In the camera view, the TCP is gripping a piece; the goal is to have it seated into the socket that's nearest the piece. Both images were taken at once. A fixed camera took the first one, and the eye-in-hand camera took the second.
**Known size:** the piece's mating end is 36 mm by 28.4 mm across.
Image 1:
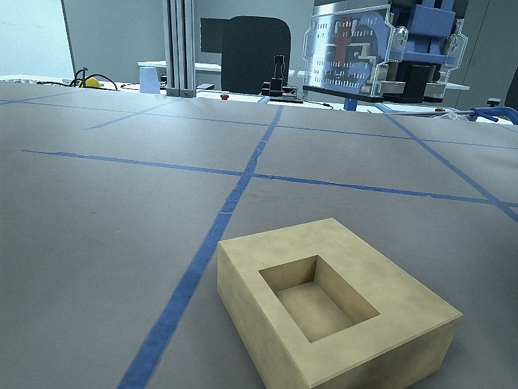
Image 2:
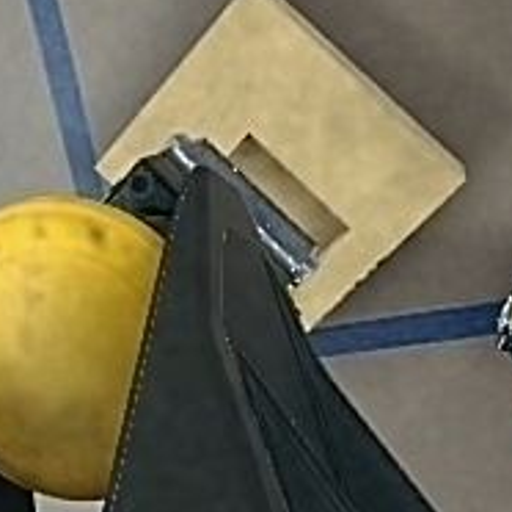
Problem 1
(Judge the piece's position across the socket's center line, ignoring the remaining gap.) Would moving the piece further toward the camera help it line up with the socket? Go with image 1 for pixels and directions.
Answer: Yes
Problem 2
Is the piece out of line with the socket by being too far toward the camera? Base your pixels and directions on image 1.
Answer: No
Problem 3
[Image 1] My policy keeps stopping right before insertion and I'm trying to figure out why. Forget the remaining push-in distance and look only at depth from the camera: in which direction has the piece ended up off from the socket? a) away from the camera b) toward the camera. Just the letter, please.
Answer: a
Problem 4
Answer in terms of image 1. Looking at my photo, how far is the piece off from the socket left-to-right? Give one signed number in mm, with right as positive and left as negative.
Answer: +5.2 mm
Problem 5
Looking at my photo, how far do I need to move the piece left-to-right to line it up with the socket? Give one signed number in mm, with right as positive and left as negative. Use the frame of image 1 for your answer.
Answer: -5.2 mm
